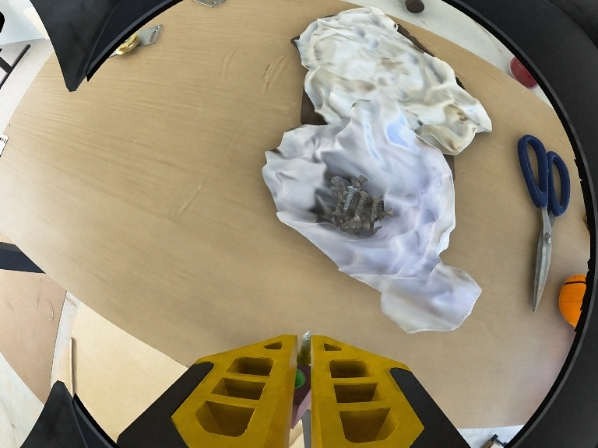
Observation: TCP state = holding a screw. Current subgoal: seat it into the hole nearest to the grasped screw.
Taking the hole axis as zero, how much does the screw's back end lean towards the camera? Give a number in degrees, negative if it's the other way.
+1.0

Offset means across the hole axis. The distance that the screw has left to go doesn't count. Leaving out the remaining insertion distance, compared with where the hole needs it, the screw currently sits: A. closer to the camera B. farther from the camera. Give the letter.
A

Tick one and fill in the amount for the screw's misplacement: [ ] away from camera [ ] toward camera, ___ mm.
Toward camera, 3.0 mm
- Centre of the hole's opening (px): (290, 377)
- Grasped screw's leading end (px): (303, 359)
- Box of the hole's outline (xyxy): [277, 368, 303, 387]
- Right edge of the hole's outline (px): (303, 379)
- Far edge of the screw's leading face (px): (304, 353)
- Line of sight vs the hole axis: 39.3°
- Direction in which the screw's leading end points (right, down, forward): [-0.11, 0.94, 0.32]
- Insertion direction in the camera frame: [-0.13, 0.94, 0.30]
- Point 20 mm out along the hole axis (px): (296, 345)
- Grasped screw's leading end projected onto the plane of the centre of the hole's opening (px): (298, 384)
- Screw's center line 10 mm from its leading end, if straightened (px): (307, 341)
